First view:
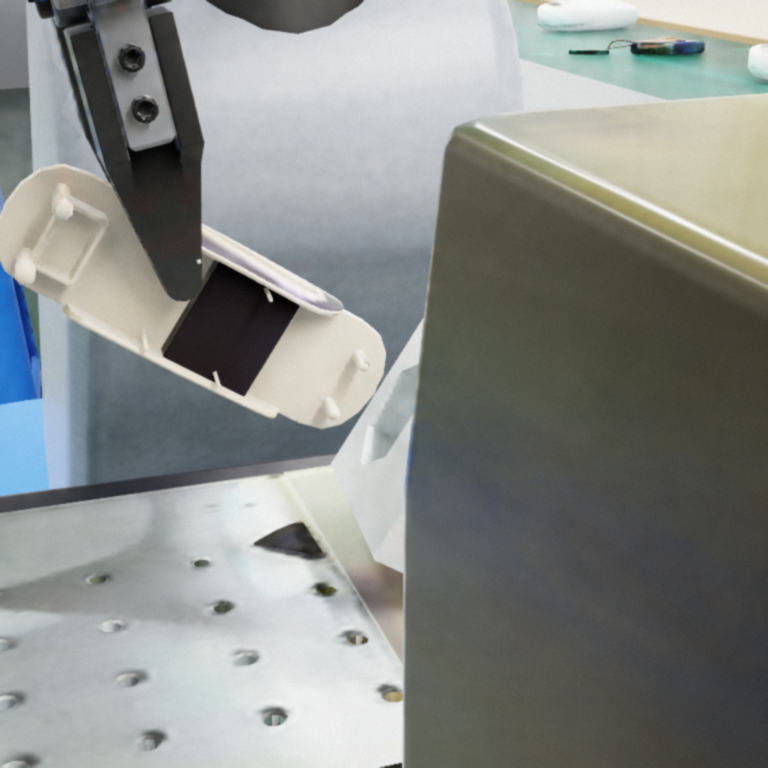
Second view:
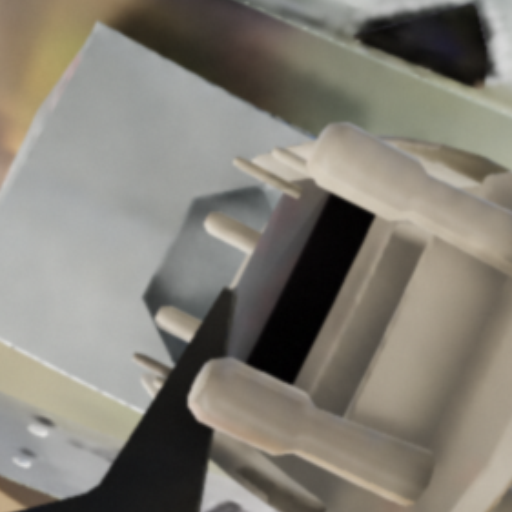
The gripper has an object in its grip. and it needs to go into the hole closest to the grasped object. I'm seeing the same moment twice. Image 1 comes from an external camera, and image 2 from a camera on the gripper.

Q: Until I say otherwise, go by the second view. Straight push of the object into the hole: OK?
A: No. Shift the object 2 mm toward the top of the picture. Then slide it straight in.
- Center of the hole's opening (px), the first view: (393, 413)
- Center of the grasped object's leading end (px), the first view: (372, 393)
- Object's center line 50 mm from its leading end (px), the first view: (186, 296)
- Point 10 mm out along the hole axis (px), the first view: (358, 395)
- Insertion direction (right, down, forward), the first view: [0.82, 0.42, 0.38]
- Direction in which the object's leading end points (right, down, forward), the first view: [0.82, 0.43, 0.38]
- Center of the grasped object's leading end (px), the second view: (234, 294)
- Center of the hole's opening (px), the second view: (228, 278)
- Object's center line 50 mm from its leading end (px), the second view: (338, 327)
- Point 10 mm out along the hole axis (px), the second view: (242, 281)
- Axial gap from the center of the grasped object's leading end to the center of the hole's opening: 7 mm
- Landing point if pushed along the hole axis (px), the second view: (225, 291)
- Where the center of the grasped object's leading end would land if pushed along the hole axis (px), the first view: (397, 405)

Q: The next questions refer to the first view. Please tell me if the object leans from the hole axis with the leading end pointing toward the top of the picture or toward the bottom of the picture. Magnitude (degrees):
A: 0°

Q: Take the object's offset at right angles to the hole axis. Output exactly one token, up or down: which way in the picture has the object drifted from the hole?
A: up
